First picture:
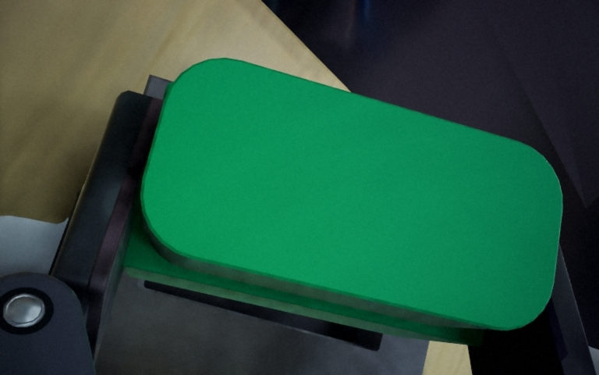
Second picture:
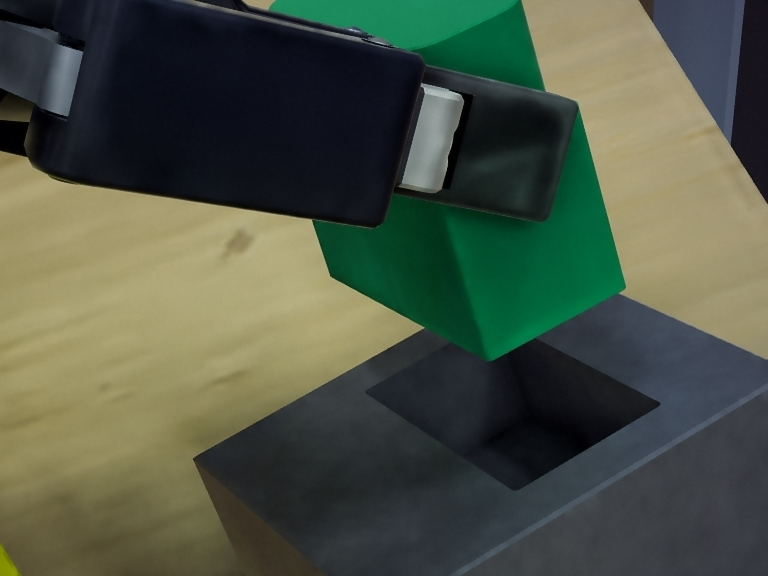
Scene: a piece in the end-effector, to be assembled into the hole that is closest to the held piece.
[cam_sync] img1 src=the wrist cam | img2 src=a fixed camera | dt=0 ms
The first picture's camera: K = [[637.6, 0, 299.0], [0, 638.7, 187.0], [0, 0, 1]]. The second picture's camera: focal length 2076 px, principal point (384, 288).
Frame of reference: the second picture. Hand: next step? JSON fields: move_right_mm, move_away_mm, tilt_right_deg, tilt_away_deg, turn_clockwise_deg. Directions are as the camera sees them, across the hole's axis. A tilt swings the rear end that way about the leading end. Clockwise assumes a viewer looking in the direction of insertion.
{"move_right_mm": -1.7, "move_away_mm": -3.3, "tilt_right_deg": -3, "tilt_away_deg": 1, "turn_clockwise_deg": 2}
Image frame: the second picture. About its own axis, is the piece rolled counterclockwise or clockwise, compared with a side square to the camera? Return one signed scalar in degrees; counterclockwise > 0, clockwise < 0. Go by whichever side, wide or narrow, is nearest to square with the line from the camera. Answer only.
25
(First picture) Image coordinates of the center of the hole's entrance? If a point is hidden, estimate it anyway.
(277, 258)
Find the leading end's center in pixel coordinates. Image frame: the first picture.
(284, 239)
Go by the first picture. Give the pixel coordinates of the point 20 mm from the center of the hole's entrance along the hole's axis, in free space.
(289, 254)
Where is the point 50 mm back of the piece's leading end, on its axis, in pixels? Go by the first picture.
(350, 204)
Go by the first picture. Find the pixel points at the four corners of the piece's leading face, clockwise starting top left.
(164, 137), (424, 206), (402, 337), (126, 275)
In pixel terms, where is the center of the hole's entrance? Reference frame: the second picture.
(504, 397)
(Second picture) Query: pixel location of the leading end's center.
(470, 281)
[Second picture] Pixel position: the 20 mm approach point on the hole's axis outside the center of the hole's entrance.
(471, 310)
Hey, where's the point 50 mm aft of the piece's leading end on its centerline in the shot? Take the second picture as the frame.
(400, 44)
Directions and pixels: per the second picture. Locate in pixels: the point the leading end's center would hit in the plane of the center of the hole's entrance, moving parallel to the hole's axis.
(509, 387)
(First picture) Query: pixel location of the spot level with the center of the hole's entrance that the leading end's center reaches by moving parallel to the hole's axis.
(270, 245)
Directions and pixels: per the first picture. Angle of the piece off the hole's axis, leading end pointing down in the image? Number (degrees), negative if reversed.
2
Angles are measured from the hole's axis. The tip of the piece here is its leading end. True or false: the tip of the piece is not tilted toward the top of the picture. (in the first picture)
True
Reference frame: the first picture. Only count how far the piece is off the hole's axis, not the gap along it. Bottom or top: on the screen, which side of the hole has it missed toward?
top
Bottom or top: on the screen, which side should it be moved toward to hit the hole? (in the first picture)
bottom
